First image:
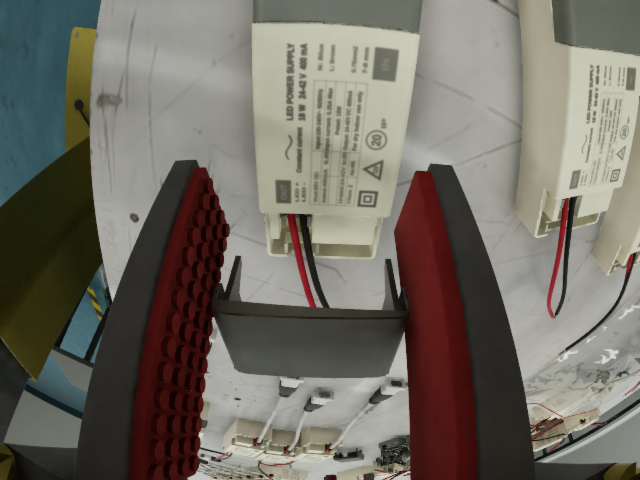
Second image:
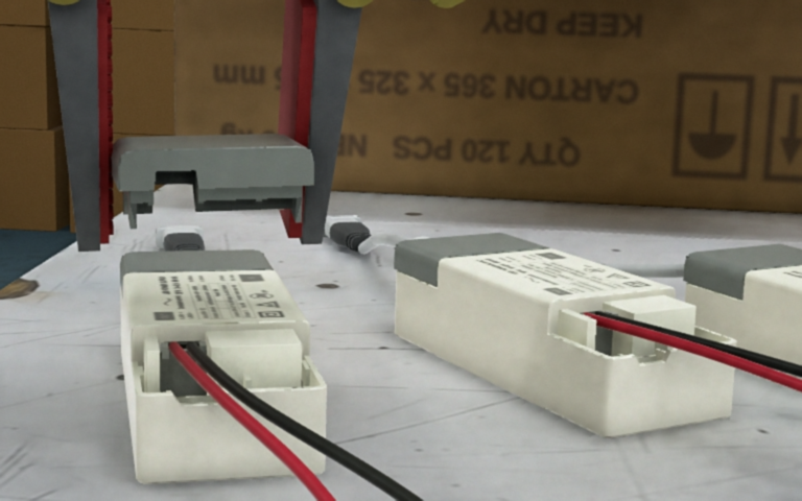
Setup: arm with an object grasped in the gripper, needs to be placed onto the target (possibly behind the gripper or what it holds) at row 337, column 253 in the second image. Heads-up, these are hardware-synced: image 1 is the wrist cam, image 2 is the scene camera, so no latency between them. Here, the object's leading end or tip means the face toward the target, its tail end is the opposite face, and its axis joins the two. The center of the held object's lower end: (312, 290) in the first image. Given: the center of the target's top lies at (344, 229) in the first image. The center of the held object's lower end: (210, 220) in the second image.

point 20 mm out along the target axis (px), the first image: (348, 274)
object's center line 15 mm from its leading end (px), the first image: (310, 341)
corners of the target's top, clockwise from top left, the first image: (312, 211), (378, 213), (372, 245), (312, 244)
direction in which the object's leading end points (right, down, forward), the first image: [0.02, -0.61, 0.79]
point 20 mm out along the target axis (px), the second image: (254, 248)
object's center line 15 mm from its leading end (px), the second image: (209, 150)
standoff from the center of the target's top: 26.3 mm
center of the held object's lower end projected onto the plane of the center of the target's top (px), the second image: (210, 338)
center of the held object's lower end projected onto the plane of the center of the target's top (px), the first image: (314, 227)

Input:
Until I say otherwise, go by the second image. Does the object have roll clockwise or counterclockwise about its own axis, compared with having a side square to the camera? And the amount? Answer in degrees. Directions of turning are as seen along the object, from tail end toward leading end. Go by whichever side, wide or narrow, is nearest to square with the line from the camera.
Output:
counterclockwise, 7.0 deg

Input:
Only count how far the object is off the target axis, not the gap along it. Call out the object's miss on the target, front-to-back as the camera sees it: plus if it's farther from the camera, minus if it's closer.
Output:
-0.8 mm

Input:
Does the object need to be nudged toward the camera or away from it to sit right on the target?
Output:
Away from it

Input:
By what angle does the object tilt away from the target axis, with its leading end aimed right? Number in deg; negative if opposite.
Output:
1.2

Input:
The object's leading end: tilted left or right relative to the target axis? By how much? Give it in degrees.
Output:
right, 1.2 deg

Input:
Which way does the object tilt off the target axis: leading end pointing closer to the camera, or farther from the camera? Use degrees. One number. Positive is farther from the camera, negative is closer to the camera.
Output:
-0.8

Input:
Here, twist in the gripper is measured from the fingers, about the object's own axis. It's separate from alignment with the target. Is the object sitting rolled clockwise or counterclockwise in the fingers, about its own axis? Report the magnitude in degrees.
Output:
counterclockwise, 0.5 deg

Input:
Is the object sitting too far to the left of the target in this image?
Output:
Yes

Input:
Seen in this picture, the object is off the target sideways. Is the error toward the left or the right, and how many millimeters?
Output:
Toward the left, 9.4 mm

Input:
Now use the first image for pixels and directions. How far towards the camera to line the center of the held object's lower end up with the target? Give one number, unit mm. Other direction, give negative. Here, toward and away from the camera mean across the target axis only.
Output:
-1.1

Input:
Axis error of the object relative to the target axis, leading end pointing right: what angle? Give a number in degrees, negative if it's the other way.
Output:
1.0
